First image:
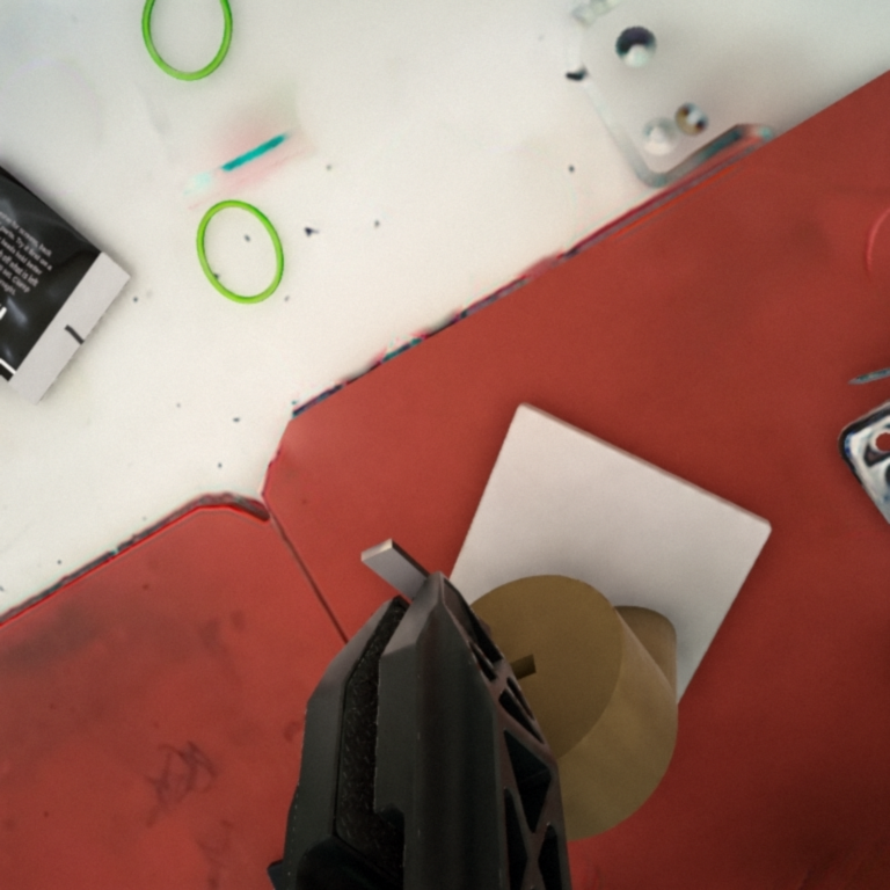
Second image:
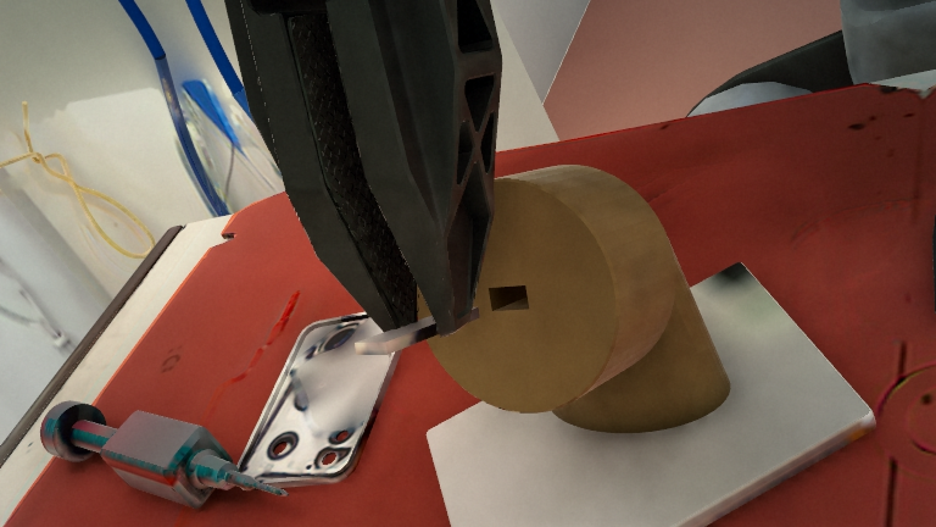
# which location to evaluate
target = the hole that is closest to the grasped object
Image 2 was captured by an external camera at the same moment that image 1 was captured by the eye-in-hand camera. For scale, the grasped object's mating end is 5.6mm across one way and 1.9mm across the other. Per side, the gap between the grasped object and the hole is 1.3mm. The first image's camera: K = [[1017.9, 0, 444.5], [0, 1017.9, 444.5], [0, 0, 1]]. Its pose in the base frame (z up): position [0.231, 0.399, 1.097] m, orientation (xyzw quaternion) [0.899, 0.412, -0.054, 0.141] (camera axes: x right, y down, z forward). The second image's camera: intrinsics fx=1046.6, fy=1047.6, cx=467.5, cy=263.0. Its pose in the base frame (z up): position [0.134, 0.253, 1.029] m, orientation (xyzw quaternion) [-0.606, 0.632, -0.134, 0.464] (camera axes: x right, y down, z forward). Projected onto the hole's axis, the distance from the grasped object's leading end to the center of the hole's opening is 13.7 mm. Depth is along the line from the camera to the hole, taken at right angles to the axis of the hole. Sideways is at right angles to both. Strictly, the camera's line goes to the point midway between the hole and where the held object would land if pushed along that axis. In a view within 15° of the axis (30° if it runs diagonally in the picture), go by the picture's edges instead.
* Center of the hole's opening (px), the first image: (515, 670)
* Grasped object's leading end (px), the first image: (480, 636)
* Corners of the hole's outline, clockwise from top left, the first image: (495, 669), (532, 653), (536, 672), (498, 688)
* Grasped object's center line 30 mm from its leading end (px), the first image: (382, 551)
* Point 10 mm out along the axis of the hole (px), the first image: (490, 643)
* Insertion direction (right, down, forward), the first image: [0.50, 0.63, 0.59]
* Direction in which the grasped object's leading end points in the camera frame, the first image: [0.56, 0.58, 0.59]
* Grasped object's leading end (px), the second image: (469, 311)
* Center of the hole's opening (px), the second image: (508, 298)
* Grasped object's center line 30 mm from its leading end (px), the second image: (372, 347)
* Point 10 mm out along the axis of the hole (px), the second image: (479, 309)
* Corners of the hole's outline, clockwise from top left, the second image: (488, 288), (525, 285), (529, 309), (492, 311)
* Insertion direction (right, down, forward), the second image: [0.54, -0.18, 0.82]
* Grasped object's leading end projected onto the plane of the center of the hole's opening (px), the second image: (509, 295)
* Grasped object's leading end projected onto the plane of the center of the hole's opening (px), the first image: (514, 673)
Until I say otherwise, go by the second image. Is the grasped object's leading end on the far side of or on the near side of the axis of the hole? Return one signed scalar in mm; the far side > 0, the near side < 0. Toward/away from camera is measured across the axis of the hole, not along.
-0.4
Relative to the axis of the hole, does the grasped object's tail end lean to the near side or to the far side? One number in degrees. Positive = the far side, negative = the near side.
-4
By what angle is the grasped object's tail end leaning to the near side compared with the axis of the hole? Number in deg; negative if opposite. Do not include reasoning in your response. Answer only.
4
